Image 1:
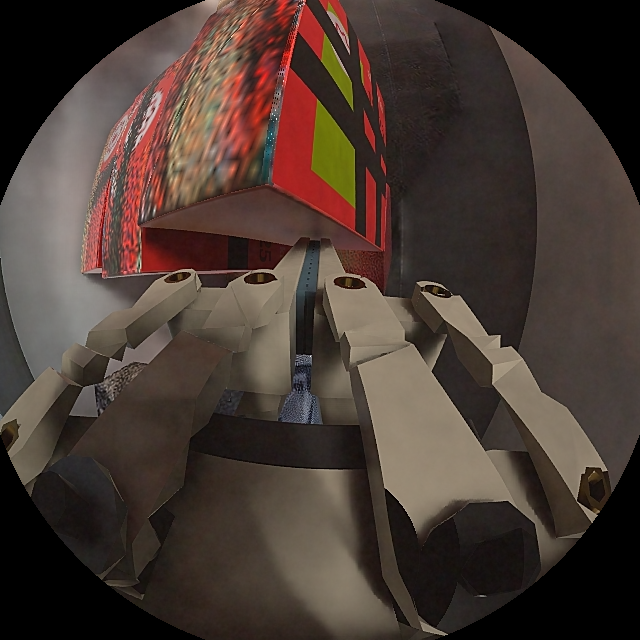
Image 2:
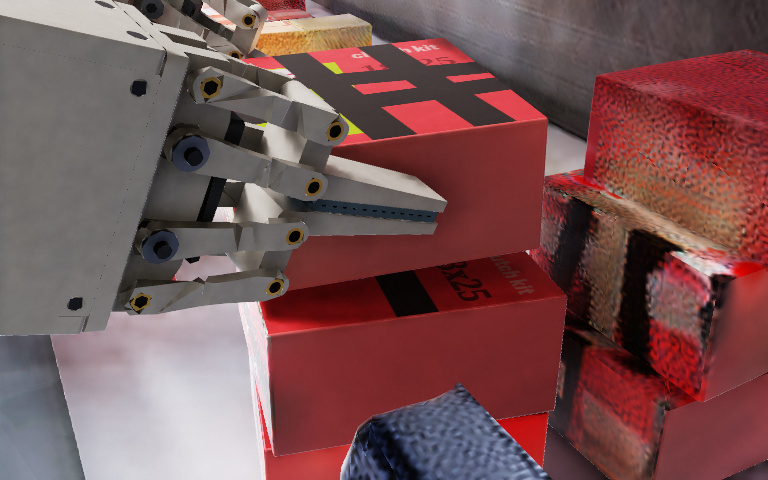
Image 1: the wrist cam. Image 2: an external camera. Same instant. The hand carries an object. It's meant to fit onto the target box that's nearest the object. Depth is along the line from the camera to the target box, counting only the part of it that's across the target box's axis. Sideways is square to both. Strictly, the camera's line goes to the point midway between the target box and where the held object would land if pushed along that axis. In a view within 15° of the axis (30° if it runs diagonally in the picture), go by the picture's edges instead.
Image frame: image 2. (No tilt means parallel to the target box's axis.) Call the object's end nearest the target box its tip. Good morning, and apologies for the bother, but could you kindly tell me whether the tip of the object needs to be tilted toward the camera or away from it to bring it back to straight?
Toward

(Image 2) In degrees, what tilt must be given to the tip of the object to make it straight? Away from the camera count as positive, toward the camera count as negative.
-3°

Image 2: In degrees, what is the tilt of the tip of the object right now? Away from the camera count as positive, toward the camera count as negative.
+3°

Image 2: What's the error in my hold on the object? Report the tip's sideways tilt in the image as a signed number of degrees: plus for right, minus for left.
2°

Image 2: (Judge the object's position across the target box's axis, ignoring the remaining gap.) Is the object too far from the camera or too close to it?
Too far from the camera, by 13.6 mm.

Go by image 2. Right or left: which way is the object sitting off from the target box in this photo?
left

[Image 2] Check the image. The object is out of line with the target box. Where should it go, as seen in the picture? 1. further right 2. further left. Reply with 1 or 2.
1
